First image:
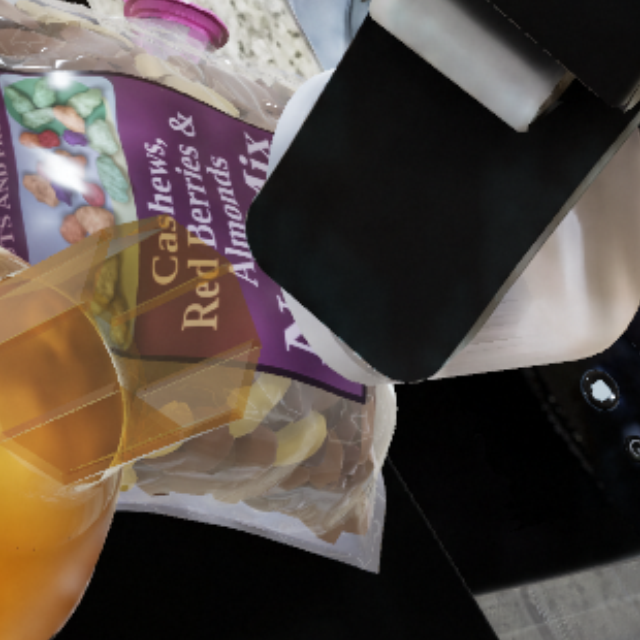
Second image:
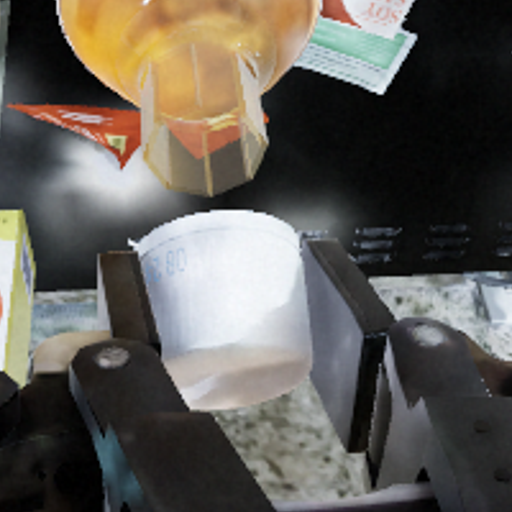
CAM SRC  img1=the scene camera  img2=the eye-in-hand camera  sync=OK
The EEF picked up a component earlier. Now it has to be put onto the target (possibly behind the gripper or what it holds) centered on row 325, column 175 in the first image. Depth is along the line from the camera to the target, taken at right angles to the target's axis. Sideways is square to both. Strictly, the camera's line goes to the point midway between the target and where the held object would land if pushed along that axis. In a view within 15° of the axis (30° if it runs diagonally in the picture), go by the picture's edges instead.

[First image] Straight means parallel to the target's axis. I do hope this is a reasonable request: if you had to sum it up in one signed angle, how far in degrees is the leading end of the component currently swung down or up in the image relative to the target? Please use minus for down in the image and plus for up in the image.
+12°
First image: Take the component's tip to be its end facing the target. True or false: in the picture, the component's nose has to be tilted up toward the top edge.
False
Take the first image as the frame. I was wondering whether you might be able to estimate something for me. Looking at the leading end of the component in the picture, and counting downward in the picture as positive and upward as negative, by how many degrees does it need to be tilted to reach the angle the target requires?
+12°
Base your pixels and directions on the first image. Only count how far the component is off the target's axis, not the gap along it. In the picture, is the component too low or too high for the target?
It's too high in the picture.
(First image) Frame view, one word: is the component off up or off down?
up
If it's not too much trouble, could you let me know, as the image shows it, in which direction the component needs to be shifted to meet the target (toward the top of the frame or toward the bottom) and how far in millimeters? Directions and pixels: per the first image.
Toward the bottom of the frame, 1 mm
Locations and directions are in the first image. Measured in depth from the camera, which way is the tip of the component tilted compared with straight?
Toward the camera
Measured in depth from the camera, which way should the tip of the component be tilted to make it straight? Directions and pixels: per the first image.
Away from the camera
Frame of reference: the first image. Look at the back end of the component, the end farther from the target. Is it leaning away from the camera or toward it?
Away
